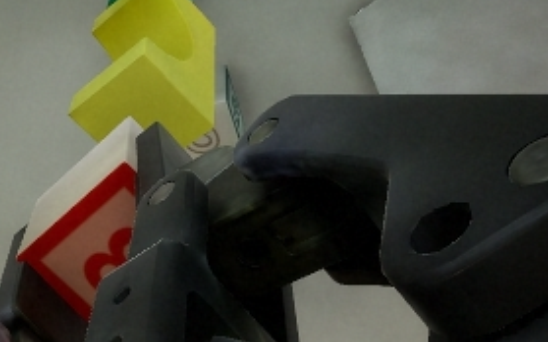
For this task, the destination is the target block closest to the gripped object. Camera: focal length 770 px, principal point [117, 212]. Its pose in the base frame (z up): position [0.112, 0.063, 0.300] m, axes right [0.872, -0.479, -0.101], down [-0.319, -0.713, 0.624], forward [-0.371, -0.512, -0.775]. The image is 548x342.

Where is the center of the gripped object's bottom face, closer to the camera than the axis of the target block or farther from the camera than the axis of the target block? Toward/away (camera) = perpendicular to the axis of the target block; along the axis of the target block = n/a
Closer

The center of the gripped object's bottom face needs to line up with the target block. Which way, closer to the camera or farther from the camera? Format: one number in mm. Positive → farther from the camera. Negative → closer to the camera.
2.0

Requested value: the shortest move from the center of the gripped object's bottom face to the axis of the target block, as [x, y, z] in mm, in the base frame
[-0.9, -1.7, 0.0]

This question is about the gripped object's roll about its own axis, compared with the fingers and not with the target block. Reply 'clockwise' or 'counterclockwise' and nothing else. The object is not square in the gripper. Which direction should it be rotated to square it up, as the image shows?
clockwise

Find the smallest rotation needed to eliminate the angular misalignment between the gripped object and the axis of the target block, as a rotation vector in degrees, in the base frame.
[12, -10, 0]

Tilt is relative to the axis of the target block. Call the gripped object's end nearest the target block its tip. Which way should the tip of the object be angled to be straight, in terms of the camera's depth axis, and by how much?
Toward the camera, 16°

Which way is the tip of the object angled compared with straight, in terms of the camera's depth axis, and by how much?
Away from the camera, 16°

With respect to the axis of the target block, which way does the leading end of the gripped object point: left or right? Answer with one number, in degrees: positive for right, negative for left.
-1

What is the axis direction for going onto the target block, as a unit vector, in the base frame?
[0.00, 0.00, -1.00]

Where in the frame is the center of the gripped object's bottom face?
[127, 203]

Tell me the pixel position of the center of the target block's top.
[140, 120]

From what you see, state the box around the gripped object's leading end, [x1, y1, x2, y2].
[35, 114, 220, 284]

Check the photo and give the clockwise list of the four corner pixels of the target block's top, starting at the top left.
[66, 115], [143, 52], [216, 126], [137, 181]

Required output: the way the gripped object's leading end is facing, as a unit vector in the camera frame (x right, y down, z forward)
[0.04, -0.40, 0.92]

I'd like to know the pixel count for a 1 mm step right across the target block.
3.7

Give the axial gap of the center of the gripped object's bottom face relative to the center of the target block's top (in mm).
38.9 mm

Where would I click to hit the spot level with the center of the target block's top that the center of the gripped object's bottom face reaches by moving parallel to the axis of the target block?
[140, 114]

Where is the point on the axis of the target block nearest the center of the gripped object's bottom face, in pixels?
[127, 210]
